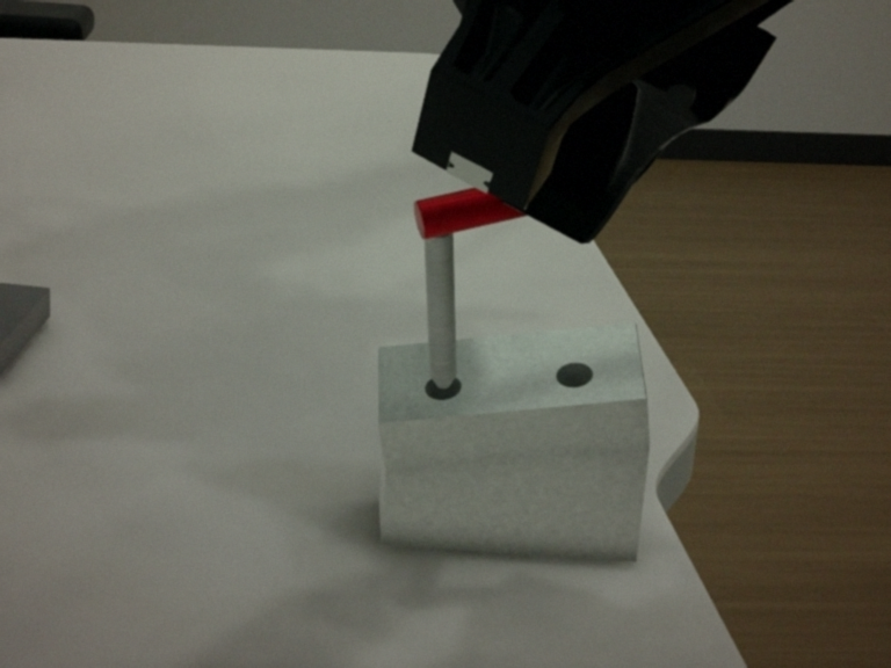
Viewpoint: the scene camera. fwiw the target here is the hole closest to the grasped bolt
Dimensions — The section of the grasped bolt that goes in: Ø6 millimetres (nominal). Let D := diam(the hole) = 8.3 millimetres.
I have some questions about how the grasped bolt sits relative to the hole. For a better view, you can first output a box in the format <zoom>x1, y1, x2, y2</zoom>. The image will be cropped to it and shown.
<zoom>370, 260, 580, 470</zoom>
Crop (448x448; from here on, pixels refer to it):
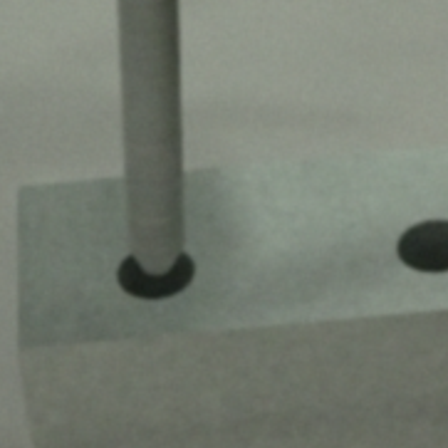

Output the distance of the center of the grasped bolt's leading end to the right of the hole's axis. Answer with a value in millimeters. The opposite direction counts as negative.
0.2

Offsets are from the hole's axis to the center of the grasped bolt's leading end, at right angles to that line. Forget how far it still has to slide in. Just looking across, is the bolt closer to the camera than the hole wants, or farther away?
closer

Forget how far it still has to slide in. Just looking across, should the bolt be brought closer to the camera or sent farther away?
farther away

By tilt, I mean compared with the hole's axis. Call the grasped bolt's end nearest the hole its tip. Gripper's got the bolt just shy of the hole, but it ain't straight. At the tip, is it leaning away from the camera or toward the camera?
Away

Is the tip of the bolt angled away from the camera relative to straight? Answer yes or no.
yes

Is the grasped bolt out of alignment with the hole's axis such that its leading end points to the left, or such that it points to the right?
left
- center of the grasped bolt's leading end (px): (156, 266)
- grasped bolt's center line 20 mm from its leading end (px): (152, 135)
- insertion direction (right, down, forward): [0.11, 0.75, 0.66]
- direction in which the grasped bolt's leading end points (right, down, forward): [0.02, 0.67, 0.74]
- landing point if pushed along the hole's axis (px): (162, 305)
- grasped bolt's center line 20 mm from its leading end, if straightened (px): (135, 120)
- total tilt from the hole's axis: 8°
